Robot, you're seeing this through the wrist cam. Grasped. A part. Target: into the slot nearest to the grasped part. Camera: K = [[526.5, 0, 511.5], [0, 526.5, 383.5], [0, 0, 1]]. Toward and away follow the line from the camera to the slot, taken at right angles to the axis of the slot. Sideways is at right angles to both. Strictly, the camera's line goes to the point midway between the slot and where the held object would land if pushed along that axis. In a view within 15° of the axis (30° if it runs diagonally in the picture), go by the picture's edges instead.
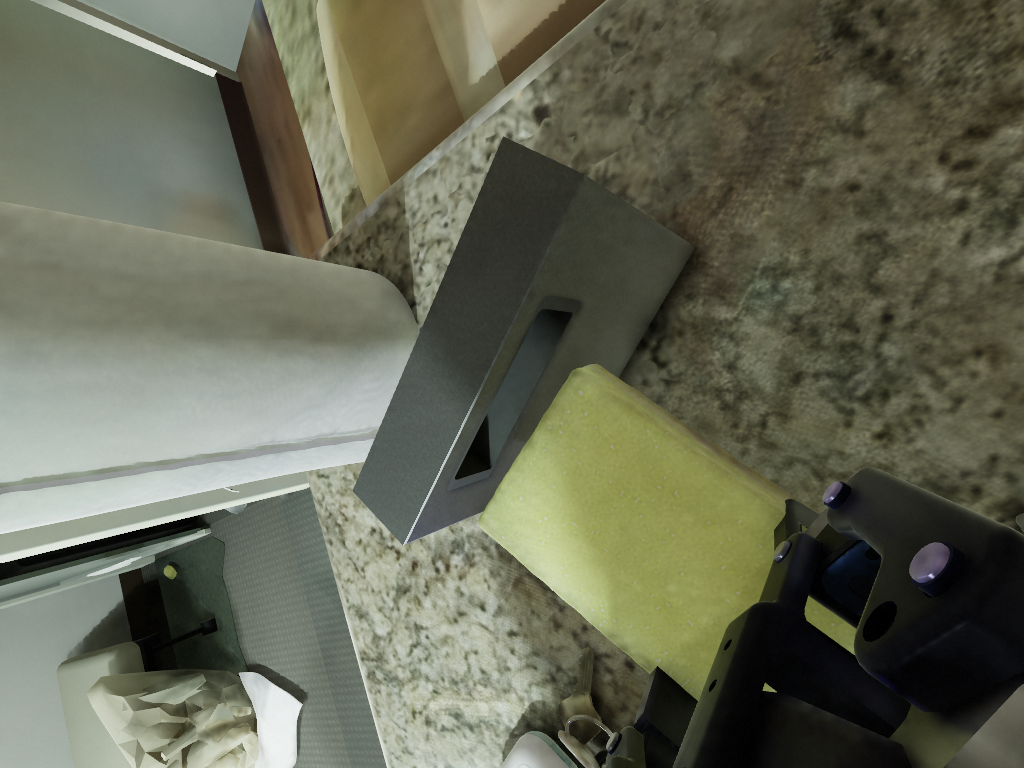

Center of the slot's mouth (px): x=512, y=397
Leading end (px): x=531, y=443
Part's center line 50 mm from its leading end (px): x=651, y=536
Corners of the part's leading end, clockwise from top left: x=569, y=366, x=591, y=360, x=501, y=503, x=473, y=523
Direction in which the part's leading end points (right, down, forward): [-0.77, -0.57, 0.30]
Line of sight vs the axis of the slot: 64.8°
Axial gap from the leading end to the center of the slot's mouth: 14.9 mm
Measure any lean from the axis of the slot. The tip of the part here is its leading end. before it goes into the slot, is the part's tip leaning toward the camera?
yes
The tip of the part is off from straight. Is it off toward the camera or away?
toward
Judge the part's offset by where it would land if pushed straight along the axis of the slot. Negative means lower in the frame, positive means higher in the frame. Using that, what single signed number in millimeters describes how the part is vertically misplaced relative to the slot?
-8.5 mm
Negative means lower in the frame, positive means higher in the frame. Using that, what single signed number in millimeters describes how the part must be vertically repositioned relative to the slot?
+8.5 mm
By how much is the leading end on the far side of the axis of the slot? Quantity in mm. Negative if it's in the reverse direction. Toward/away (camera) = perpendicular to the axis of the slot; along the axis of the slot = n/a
4.1
